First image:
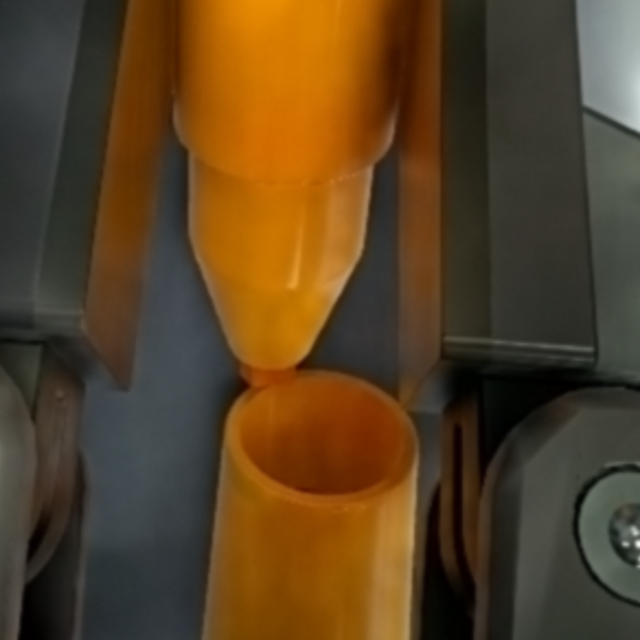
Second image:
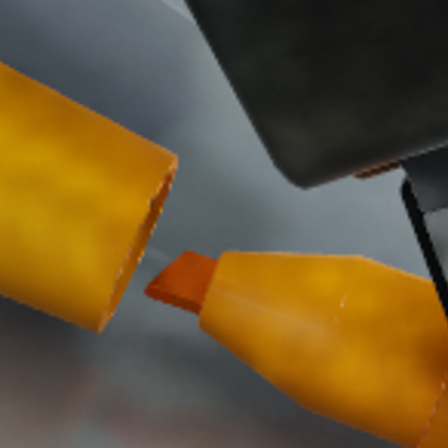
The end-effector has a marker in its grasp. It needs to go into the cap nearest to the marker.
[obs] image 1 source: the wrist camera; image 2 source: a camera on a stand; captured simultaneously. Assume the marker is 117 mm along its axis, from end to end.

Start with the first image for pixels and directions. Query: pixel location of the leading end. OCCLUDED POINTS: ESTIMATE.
[271, 384]
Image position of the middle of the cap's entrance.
[321, 432]
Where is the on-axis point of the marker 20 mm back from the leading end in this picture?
[284, 187]
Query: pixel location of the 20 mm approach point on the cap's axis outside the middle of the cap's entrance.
[337, 218]
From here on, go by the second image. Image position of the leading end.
[152, 273]
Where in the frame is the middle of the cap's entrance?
[139, 245]
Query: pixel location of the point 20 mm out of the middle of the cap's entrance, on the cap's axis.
[360, 347]
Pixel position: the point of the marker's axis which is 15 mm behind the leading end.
[319, 334]
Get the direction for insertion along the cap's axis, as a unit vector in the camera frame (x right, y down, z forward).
[-0.90, -0.41, -0.12]
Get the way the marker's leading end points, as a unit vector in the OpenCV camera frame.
[-0.94, -0.33, -0.08]
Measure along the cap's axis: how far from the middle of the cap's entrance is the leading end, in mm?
2 mm
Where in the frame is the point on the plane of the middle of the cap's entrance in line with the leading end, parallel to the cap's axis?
[135, 265]
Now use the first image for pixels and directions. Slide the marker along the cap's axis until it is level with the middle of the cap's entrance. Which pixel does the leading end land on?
[271, 400]
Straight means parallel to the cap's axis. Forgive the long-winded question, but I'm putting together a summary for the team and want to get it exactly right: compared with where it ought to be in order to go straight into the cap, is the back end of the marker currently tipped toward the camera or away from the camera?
Toward
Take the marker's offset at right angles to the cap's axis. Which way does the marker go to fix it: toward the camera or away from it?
Toward the camera, 3 mm.
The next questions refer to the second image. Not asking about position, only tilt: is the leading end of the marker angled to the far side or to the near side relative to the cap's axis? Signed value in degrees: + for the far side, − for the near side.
+2
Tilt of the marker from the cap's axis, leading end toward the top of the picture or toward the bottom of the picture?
Down
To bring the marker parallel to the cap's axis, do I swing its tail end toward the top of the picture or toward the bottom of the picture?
Down
